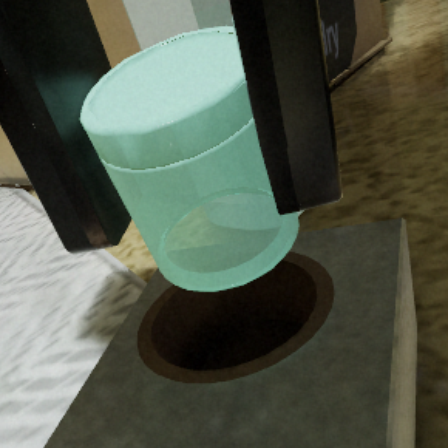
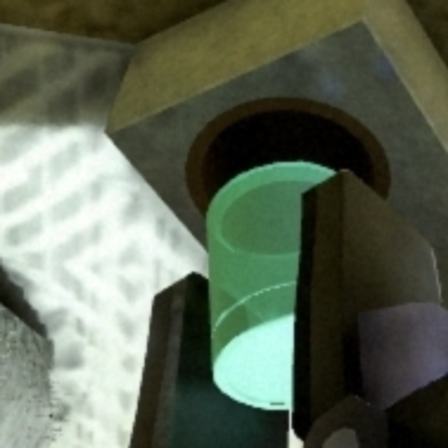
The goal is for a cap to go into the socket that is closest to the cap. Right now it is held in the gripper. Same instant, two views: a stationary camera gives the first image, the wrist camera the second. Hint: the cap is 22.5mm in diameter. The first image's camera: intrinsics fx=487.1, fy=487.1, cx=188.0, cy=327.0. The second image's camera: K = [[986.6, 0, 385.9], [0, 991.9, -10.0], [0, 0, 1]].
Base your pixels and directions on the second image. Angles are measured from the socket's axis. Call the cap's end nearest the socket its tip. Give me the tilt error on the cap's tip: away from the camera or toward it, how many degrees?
Toward the camera, 6°

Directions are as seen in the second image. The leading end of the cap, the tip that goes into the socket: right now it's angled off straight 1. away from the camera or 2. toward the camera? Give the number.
2

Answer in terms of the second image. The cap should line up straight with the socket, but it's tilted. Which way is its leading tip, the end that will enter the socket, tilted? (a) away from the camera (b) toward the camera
b

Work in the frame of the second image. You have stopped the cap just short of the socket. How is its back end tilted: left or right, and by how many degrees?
Right, 11°

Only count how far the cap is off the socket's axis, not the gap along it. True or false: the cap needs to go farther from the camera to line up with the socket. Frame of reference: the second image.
True

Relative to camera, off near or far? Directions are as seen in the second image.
Near

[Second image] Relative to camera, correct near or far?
Far
